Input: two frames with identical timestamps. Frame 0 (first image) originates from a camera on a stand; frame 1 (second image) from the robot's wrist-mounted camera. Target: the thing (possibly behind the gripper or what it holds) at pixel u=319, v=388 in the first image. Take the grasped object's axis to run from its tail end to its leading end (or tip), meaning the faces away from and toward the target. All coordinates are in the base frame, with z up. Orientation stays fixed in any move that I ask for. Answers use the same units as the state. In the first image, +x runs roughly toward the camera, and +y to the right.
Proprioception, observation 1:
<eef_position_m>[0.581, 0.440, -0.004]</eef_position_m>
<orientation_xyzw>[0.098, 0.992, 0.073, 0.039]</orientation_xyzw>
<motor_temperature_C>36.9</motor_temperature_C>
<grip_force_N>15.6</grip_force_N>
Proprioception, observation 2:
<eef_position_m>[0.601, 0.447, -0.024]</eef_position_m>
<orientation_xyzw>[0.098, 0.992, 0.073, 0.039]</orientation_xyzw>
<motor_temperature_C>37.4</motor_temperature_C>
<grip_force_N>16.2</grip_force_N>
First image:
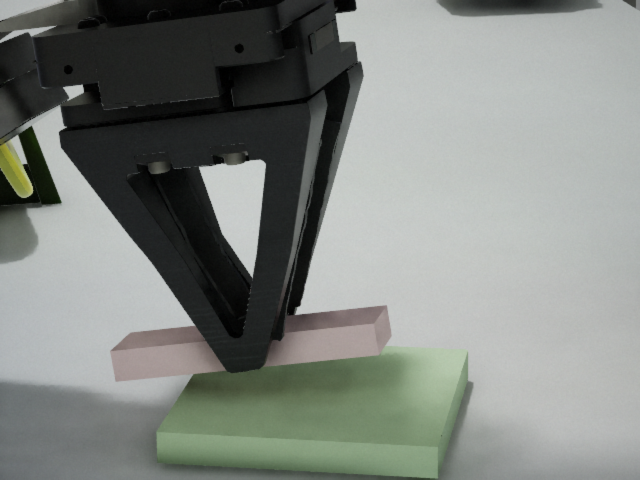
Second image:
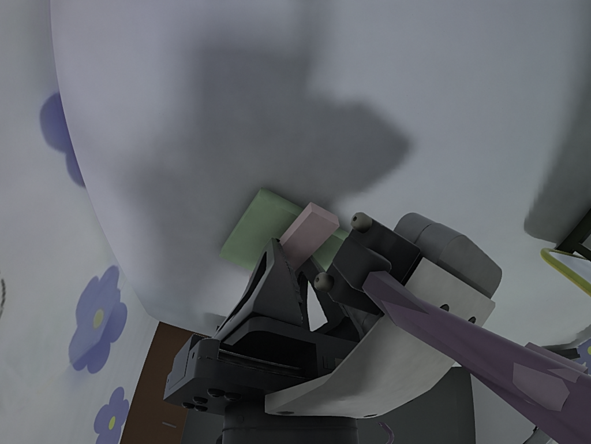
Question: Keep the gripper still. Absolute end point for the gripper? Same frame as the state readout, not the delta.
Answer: [0.601, 0.447, -0.024]
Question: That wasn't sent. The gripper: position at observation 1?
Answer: [0.581, 0.440, -0.004]
